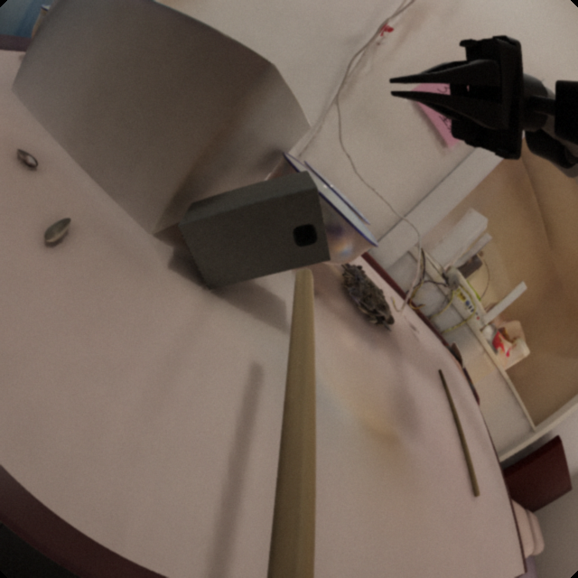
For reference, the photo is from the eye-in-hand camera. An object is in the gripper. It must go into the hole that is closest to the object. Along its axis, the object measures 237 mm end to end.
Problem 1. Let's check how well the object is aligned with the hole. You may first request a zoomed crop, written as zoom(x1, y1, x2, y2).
zoom(230, 220, 350, 340)
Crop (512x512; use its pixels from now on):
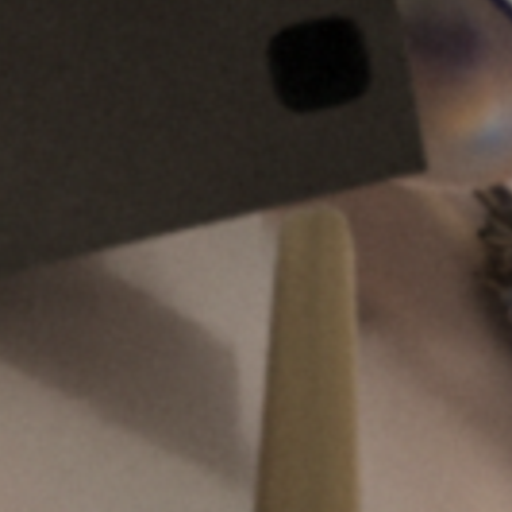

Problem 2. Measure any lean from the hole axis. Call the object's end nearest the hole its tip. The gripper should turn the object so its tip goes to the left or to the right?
So the tip goes to the left.

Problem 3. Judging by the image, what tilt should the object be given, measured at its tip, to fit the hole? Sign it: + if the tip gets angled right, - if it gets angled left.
-6°

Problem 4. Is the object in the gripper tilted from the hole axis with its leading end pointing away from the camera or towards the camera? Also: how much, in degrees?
away, 10°
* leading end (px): (316, 234)
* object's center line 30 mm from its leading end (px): (311, 418)
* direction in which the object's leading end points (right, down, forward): [0.06, -0.50, 0.86]
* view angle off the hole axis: 28°
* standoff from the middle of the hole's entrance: 32.1 mm
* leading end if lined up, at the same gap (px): (364, 219)
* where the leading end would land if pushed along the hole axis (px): (281, 78)
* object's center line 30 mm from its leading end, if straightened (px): (365, 460)
